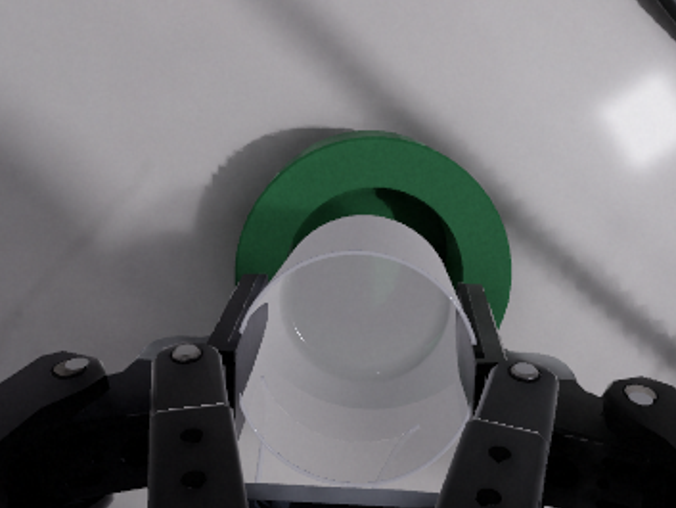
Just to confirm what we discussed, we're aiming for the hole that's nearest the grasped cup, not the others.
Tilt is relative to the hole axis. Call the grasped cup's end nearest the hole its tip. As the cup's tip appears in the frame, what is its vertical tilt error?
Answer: Tip tilted up
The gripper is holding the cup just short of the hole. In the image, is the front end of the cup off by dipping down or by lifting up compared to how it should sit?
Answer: up
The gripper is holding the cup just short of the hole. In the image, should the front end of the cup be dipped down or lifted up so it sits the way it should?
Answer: down
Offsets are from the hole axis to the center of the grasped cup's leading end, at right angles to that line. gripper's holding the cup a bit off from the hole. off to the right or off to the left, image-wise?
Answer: to the left
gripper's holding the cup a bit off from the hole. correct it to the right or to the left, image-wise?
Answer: to the right
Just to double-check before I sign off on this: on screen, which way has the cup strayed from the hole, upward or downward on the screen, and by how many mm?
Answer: Downward, 4.7 mm
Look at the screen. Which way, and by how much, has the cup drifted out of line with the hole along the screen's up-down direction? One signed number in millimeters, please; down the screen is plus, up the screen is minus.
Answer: +4.7 mm
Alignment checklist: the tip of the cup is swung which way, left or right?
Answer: right
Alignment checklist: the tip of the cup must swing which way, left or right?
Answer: left
